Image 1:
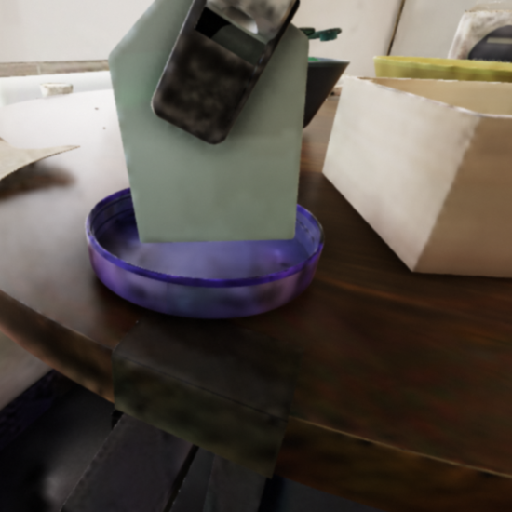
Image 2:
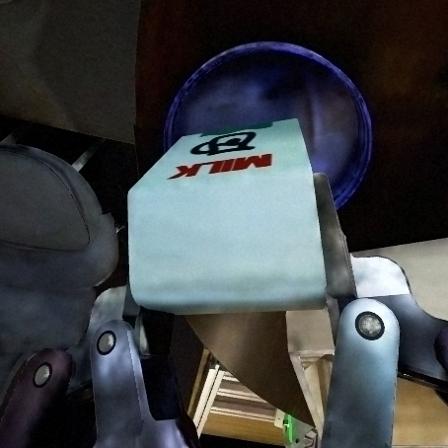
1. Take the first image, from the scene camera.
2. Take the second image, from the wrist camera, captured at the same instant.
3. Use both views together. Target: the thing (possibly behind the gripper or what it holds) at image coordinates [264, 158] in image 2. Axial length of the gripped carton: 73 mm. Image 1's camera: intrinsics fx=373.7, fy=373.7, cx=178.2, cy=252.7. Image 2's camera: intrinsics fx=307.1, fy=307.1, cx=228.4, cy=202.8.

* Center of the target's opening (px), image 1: (204, 217)
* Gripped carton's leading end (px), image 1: (219, 210)
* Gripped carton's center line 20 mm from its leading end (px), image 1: (217, 158)
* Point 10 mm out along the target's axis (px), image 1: (205, 194)
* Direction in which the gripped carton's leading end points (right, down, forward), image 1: [0.09, 0.86, 0.50]
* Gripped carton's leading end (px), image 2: (248, 179)
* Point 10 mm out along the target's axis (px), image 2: (265, 168)
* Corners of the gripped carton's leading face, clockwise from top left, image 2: (181, 135), (300, 116), (309, 220), (207, 230)
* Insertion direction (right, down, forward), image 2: [0.08, -0.58, 0.81]
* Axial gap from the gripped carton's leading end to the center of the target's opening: 7.3 mm
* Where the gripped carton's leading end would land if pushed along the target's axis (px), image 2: (248, 172)
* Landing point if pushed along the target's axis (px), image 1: (217, 228)
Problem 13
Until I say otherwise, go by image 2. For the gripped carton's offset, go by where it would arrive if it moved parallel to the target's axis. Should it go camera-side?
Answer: Yes.
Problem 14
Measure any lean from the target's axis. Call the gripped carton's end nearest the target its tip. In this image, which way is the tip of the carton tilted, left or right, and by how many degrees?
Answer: Right, 2 degrees
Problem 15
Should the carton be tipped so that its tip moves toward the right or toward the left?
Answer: Its tip should move toward the left.
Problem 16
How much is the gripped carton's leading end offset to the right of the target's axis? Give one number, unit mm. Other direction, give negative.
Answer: -7.5
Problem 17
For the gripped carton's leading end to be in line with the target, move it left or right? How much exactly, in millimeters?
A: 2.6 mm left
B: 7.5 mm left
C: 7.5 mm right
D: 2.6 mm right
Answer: C
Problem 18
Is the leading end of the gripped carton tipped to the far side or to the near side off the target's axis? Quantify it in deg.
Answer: Far side, 7°
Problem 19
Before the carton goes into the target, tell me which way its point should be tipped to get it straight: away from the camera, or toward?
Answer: Toward
